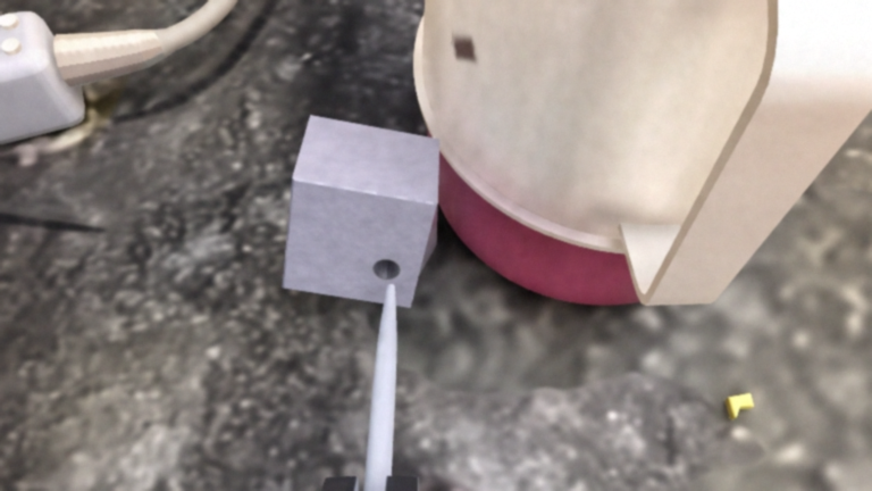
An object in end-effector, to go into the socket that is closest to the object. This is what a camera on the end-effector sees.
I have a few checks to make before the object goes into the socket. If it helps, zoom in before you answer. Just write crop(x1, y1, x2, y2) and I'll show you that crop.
crop(330, 210, 490, 370)
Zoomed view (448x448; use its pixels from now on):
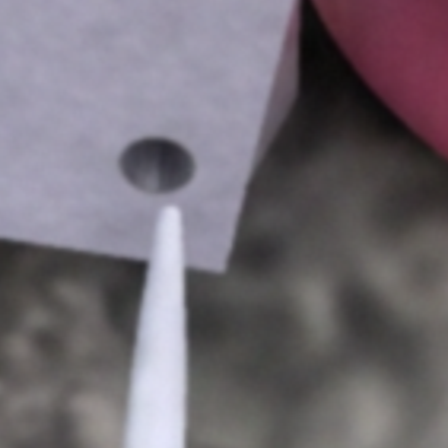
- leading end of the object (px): (169, 214)
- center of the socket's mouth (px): (157, 165)
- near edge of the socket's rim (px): (159, 138)
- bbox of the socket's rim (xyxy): [121, 138, 193, 191]
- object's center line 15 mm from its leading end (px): (162, 322)
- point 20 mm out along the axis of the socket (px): (143, 298)
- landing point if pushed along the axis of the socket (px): (175, 148)
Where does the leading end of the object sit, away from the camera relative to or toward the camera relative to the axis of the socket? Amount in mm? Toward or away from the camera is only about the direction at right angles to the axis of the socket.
3 mm toward
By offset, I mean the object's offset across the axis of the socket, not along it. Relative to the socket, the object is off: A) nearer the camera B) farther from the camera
A
